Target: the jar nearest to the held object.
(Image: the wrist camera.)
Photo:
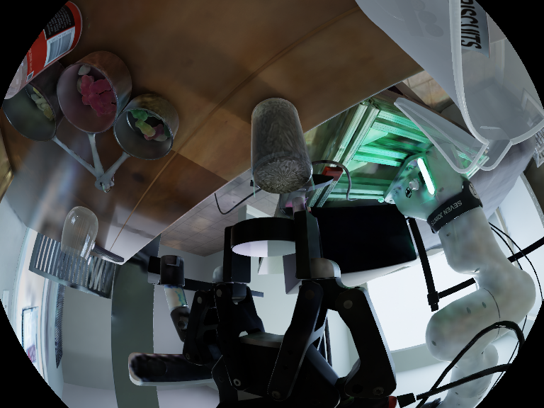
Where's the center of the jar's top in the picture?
(282, 178)
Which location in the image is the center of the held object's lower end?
(267, 230)
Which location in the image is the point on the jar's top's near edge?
(282, 159)
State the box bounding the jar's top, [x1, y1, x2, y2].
[255, 159, 309, 193]
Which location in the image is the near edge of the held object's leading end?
(263, 216)
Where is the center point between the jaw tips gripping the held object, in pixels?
(269, 220)
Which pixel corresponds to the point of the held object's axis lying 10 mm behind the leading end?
(267, 246)
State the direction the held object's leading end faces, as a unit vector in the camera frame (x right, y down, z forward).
[-0.04, -0.89, 0.45]
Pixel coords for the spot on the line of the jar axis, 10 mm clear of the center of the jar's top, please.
(284, 190)
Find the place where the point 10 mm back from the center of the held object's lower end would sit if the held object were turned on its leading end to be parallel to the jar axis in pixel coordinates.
(268, 245)
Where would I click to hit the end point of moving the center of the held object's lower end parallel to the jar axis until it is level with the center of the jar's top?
(264, 185)
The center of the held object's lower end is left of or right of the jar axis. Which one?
left
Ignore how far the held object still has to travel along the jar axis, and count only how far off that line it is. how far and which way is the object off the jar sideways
13 mm left
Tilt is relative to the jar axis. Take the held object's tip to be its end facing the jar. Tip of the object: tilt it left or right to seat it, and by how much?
Left by 2°
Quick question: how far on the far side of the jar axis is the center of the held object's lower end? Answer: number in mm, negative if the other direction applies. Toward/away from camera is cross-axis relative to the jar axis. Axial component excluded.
6
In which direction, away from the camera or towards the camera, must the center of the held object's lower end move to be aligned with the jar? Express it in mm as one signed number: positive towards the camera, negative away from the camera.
6
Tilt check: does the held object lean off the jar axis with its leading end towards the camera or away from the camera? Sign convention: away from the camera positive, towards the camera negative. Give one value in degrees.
-5
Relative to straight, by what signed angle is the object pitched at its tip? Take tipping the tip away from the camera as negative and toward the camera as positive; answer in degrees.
+5°
